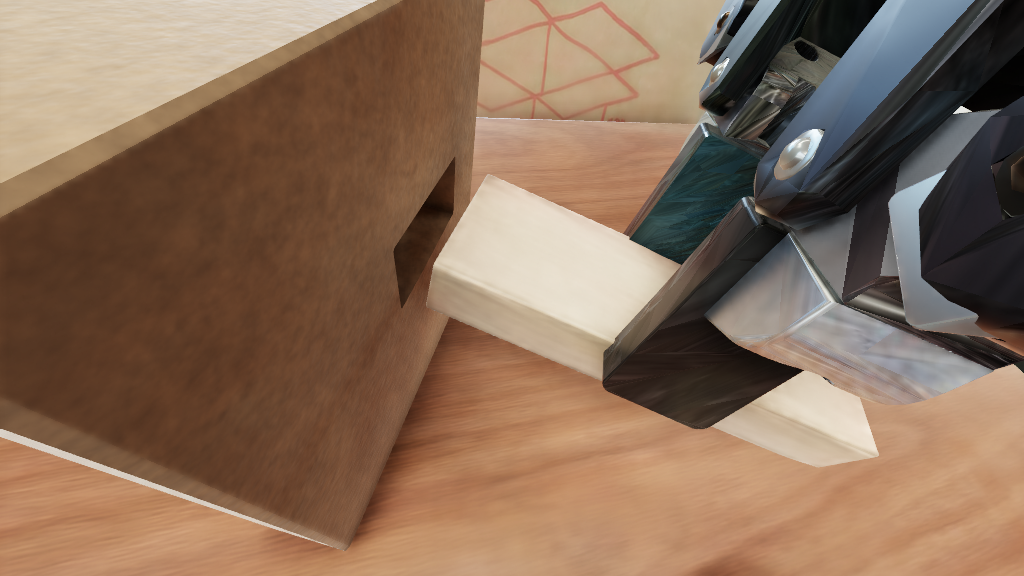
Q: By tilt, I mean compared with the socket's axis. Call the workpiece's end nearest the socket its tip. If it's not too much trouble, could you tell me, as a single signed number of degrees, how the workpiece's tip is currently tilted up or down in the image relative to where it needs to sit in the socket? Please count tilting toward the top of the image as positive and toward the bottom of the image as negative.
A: +8°
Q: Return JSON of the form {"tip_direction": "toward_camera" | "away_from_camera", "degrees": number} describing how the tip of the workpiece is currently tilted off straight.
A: {"tip_direction": "toward_camera", "degrees": 5}
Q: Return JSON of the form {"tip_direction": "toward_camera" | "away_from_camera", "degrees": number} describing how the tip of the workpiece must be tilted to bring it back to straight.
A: {"tip_direction": "away_from_camera", "degrees": 5}
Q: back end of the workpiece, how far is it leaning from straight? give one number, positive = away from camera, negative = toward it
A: +5°
